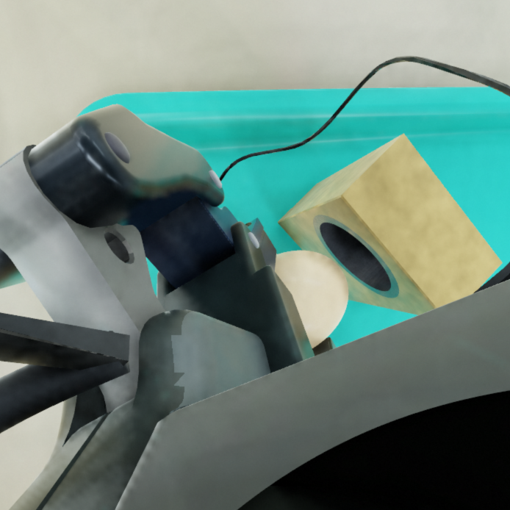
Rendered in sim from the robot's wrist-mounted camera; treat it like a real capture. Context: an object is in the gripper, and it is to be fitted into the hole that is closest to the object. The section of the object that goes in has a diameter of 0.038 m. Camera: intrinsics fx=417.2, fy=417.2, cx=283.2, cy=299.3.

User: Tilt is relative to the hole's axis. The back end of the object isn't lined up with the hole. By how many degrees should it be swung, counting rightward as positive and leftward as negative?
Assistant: +14°
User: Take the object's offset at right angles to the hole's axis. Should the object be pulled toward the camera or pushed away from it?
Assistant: pushed
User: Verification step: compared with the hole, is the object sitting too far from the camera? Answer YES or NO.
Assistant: NO
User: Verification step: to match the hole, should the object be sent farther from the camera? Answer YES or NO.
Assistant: YES
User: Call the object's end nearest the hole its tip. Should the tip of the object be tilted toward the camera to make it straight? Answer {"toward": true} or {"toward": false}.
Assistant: {"toward": false}
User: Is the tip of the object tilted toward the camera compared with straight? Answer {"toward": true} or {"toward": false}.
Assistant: {"toward": true}
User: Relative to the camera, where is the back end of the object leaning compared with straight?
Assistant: Away from the camera
